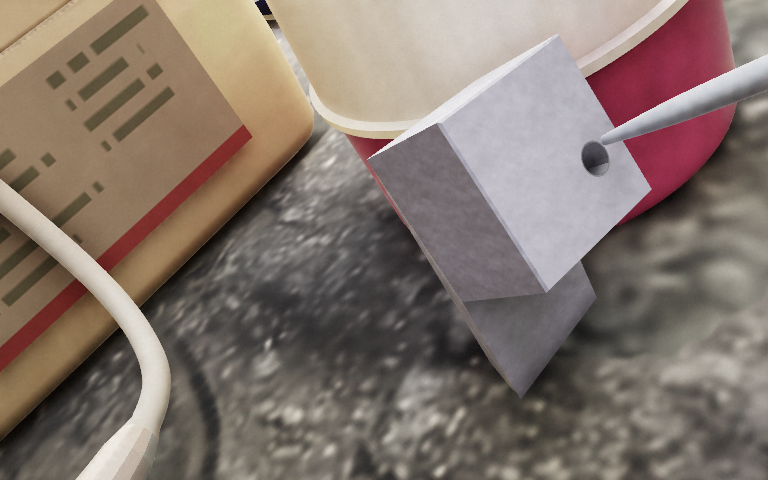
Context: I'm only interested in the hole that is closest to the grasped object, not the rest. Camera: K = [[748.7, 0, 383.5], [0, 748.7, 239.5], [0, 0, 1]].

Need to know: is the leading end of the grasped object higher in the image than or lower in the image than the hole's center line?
Higher

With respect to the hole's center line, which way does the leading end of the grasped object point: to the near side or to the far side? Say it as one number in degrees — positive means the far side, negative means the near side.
-1

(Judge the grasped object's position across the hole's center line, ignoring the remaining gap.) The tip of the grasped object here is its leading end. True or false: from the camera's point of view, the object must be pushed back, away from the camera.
False

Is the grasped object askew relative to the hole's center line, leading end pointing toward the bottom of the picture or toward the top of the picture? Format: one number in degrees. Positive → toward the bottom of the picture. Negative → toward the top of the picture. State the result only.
2

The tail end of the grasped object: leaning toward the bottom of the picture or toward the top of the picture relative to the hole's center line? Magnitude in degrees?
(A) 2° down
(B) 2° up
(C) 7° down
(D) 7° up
B

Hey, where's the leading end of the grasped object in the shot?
(604, 140)

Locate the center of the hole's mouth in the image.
(595, 158)

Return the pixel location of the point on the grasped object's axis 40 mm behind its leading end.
(761, 75)

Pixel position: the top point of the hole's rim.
(589, 142)

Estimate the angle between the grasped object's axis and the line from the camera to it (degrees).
47°

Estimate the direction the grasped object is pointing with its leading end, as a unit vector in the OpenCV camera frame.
[-0.45, 0.18, 0.88]

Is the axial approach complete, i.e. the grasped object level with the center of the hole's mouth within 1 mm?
No

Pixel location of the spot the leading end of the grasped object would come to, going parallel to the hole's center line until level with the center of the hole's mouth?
(595, 143)
